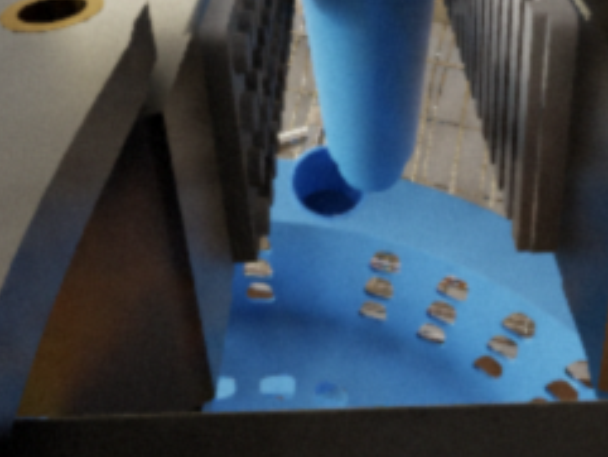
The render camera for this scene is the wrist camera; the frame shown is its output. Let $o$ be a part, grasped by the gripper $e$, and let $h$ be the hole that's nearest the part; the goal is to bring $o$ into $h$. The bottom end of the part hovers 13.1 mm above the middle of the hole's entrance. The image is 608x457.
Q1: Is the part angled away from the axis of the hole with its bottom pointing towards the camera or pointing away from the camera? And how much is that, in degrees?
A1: away, 8°

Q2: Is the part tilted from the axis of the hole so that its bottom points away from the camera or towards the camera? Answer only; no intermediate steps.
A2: away

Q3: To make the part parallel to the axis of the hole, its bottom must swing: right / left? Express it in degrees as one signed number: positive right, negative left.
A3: -4

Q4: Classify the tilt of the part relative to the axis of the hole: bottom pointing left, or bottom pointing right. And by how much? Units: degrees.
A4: right, 4°

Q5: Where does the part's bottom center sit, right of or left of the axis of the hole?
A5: right

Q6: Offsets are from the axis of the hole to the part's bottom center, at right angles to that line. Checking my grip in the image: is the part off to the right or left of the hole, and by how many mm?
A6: Right, 10.3 mm

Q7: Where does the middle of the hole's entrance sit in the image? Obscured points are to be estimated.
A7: [329, 181]

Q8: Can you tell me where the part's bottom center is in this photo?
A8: [371, 160]

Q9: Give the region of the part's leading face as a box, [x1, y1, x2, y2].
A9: [338, 129, 405, 193]

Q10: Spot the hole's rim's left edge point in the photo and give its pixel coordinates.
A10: [293, 177]

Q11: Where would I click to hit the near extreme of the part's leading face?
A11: [368, 193]

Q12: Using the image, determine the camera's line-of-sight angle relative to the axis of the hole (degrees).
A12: 25°

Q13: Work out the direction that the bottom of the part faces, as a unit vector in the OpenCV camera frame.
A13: [0.06, 0.43, 0.90]

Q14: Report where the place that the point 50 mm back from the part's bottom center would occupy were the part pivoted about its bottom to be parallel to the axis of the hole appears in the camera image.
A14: [388, 51]

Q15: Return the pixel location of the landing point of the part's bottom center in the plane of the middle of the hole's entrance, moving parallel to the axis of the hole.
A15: [368, 182]
